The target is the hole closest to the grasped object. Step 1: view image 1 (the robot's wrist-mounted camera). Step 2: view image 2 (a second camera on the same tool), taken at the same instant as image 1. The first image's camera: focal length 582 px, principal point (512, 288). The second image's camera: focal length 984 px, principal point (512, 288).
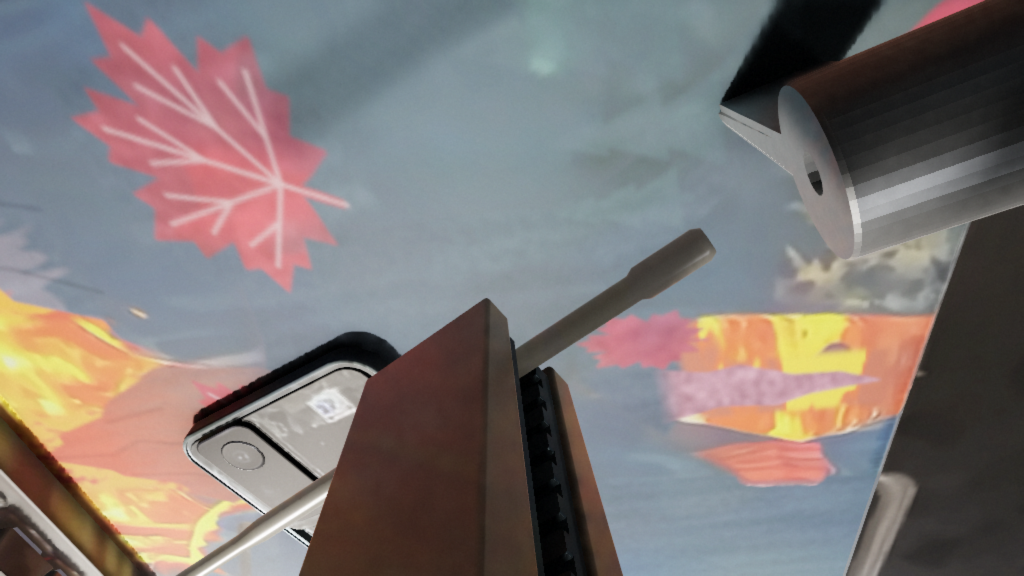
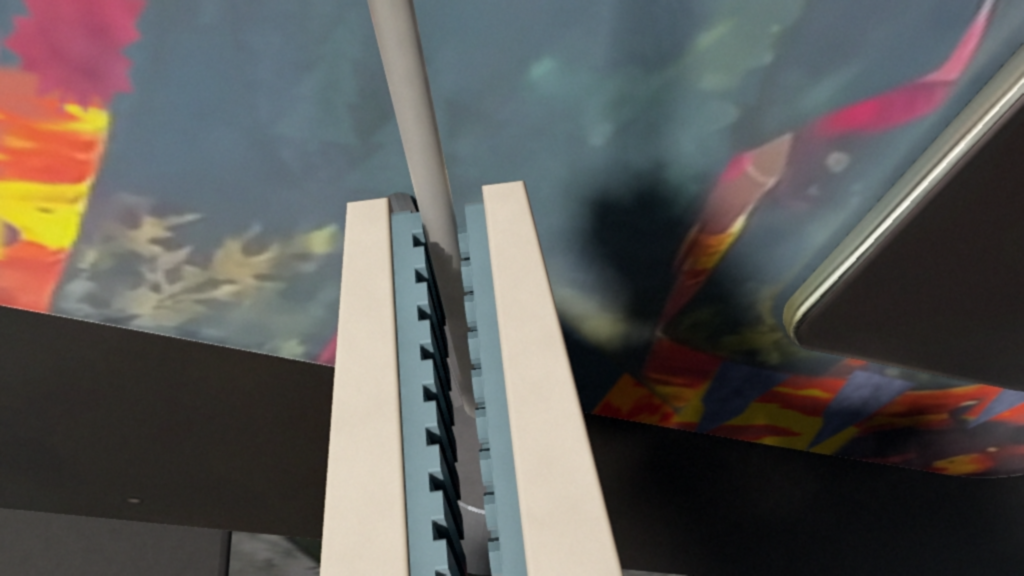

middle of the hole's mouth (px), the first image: (812, 173)
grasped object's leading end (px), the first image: (708, 239)
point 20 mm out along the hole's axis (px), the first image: (633, 239)
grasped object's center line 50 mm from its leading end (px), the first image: (384, 449)
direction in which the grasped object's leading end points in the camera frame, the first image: [0.80, -0.55, -0.24]
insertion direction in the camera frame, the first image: [0.90, -0.33, -0.28]
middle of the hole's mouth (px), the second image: (495, 452)
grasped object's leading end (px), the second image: (480, 407)
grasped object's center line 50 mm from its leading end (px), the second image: (430, 182)
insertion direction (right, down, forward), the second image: [-0.11, 0.66, 0.74]
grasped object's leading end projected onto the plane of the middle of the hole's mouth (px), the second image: (473, 454)
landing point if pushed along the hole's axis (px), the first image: (819, 200)
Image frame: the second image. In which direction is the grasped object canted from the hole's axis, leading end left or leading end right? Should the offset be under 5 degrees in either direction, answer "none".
right
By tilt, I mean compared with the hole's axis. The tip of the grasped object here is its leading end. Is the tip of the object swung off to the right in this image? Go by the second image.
Yes.
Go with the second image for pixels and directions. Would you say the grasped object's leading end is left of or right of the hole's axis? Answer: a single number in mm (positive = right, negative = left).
-3.1
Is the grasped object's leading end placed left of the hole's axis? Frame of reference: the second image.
yes
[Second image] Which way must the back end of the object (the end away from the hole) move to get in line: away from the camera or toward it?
Away from the camera
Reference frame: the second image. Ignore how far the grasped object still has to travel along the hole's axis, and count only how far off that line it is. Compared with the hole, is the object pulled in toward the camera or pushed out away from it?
Pulled in
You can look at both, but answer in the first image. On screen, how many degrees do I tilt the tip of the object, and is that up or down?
14°, down
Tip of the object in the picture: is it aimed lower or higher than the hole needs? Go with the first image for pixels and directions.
higher
